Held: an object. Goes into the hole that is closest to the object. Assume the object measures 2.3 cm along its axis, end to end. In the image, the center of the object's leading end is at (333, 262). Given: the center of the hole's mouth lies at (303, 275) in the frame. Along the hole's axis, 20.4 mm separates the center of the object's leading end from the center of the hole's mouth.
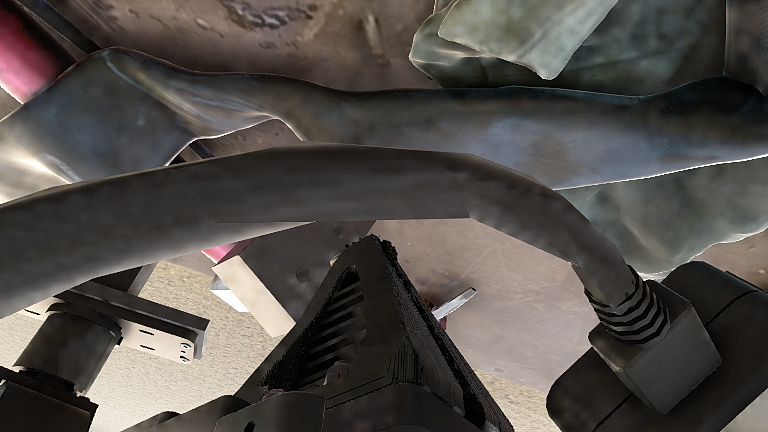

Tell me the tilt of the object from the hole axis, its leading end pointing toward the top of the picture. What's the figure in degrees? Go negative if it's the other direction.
0
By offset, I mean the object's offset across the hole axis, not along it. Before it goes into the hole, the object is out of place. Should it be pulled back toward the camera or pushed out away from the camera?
Pushed out
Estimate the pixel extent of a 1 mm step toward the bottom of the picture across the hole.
2.4
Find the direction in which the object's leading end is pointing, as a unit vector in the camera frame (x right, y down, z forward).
[-0.73, 0.32, 0.60]
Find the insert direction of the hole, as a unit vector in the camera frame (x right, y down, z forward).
[-0.74, 0.33, 0.58]
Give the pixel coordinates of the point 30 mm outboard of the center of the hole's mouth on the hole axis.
(353, 254)
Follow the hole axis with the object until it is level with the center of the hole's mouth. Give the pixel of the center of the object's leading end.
(299, 276)
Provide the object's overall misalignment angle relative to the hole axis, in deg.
2
